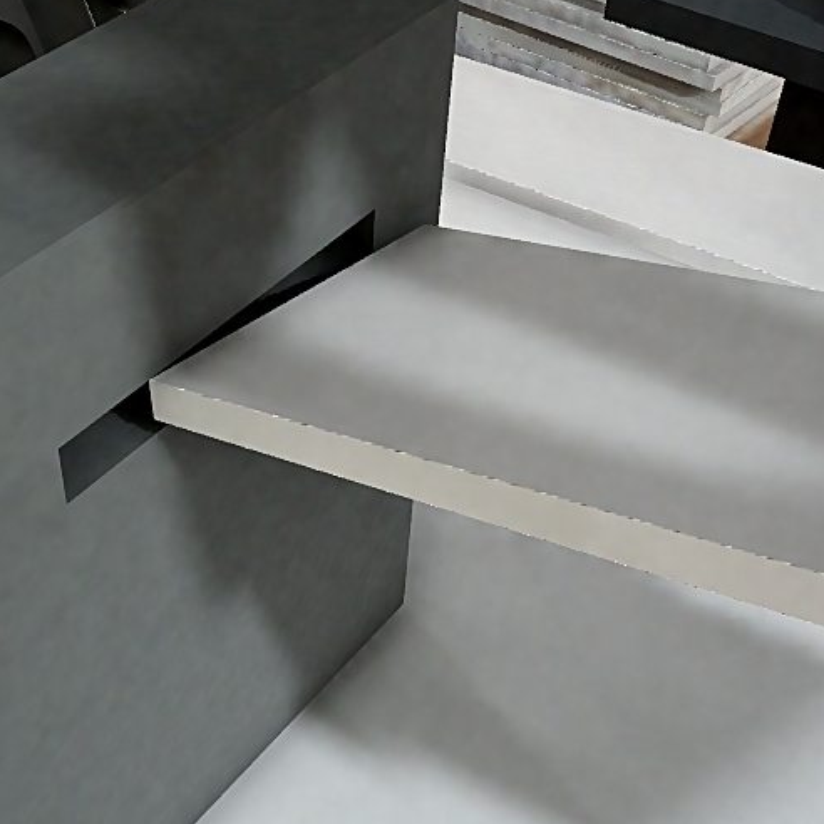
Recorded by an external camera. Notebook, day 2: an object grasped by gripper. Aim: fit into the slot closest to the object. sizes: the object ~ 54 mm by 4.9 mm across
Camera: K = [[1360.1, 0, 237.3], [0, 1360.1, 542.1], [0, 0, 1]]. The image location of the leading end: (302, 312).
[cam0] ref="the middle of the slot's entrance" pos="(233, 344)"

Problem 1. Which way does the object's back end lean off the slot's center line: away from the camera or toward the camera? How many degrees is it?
toward, 7.4 degrees
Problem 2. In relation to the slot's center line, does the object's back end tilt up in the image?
yes
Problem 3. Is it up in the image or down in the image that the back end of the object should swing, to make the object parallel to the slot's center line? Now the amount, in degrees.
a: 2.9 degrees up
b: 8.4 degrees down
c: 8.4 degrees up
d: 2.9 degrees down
b
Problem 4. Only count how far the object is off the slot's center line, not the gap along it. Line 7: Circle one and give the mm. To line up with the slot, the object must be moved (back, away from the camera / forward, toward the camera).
Forward, toward the camera, 10 mm
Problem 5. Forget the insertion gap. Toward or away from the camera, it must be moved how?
Toward the camera
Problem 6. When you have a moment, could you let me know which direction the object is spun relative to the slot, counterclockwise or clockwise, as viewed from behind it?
Clockwise
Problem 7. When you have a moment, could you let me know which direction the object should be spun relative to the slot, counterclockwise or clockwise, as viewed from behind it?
Counterclockwise
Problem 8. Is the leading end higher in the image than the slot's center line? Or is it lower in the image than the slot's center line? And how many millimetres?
higher, 7 mm
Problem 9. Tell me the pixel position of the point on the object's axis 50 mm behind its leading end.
(700, 403)
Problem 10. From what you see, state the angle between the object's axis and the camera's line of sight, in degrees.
54.5 degrees
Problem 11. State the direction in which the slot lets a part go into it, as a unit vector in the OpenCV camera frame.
[-0.78, -0.43, 0.45]
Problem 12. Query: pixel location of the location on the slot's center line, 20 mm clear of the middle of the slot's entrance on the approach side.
(376, 411)
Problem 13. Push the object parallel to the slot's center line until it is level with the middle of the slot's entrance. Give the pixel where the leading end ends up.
(295, 309)
